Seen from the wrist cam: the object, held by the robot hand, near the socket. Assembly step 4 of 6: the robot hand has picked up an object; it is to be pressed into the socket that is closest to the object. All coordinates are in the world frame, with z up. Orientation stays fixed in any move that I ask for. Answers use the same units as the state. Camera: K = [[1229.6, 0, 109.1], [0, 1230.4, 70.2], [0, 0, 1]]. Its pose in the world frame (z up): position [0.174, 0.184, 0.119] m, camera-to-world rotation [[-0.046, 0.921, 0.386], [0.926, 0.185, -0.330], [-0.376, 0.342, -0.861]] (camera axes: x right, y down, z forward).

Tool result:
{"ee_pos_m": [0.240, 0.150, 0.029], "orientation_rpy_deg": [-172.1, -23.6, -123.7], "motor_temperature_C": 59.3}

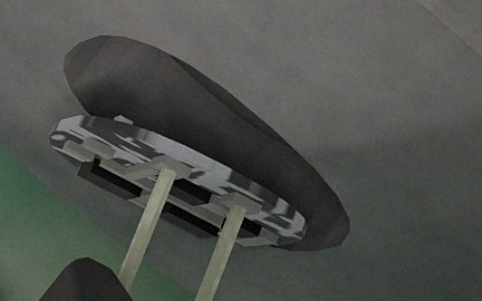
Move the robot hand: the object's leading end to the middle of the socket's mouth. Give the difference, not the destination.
[-0.002, 0.002, 0.000]

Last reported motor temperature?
59.3 C

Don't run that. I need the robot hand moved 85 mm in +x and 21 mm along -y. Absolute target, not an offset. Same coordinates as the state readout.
[0.325, 0.129, 0.029]
